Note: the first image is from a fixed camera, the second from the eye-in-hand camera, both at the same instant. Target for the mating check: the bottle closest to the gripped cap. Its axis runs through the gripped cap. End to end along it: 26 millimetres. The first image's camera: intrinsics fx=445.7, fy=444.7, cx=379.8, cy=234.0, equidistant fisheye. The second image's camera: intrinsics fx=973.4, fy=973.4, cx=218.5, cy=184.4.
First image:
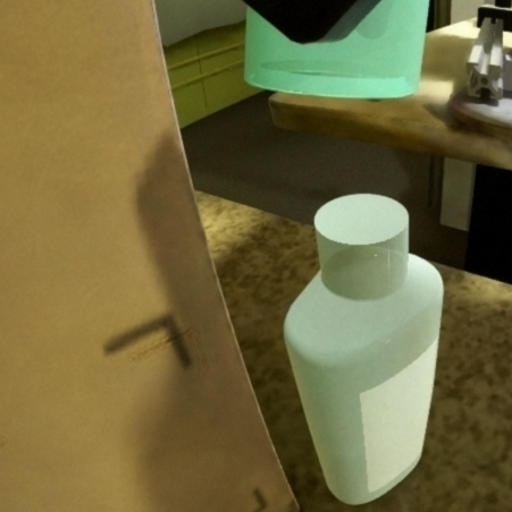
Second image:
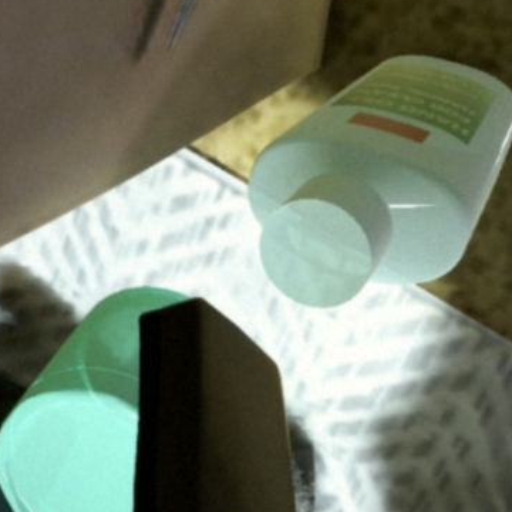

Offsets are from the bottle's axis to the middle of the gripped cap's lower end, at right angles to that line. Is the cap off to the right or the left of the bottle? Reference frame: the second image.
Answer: It's off to the left.
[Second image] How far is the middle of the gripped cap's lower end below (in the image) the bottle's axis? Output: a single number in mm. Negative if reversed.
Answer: 6.1
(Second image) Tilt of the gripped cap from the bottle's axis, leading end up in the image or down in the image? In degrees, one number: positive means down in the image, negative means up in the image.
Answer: -1
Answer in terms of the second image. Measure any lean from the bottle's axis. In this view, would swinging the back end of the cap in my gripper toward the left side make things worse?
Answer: No
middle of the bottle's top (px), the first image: (361, 217)
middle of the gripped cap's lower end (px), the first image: (331, 83)
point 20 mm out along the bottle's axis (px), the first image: (357, 114)
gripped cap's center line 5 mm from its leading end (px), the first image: (334, 45)
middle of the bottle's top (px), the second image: (314, 254)
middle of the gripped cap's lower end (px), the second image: (157, 363)
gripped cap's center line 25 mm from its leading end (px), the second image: (92, 479)
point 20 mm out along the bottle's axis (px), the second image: (268, 308)
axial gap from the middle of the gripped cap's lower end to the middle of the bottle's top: 29.0 mm
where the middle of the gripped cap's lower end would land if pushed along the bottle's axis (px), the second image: (239, 279)
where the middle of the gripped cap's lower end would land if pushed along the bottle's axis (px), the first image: (343, 261)
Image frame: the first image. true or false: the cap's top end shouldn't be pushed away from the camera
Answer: true
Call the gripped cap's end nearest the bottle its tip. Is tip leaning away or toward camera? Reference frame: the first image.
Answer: toward
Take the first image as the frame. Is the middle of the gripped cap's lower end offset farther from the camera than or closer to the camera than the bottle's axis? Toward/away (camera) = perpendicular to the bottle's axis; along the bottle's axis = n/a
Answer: closer
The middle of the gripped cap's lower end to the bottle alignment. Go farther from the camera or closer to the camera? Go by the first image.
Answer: farther
